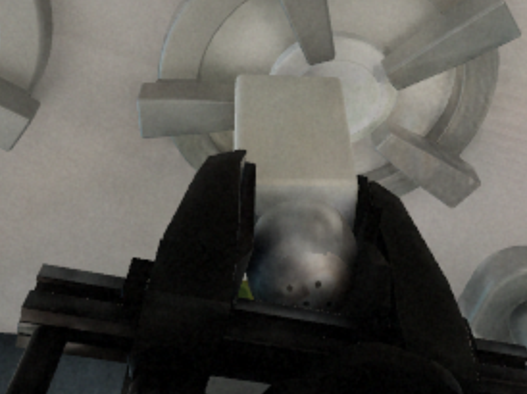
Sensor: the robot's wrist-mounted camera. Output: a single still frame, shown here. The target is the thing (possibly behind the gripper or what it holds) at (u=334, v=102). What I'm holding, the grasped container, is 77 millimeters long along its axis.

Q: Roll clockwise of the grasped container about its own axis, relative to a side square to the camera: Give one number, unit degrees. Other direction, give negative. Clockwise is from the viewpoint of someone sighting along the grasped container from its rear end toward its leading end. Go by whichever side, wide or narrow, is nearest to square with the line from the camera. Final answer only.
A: 7
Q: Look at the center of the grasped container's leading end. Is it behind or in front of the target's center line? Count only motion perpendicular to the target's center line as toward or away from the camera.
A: in front
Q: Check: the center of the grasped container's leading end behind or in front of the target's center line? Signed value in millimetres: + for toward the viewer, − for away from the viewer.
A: 8.8
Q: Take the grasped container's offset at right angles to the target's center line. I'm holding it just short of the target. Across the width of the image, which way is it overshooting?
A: To the left.
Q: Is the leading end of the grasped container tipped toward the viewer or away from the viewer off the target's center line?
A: away
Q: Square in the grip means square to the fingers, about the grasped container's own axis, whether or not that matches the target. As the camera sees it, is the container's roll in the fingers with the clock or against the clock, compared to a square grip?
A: against the clock
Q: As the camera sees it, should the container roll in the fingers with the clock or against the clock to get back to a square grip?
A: with the clock
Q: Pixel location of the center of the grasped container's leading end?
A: (286, 122)
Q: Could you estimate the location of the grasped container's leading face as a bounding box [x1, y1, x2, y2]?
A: [233, 73, 342, 167]
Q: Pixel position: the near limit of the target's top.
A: (329, 61)
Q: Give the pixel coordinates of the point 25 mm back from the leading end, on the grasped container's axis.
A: (289, 162)
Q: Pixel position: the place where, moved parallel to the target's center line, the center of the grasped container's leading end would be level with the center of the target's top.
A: (283, 90)
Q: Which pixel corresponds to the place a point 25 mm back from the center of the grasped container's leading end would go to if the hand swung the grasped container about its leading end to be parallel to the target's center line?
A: (291, 173)
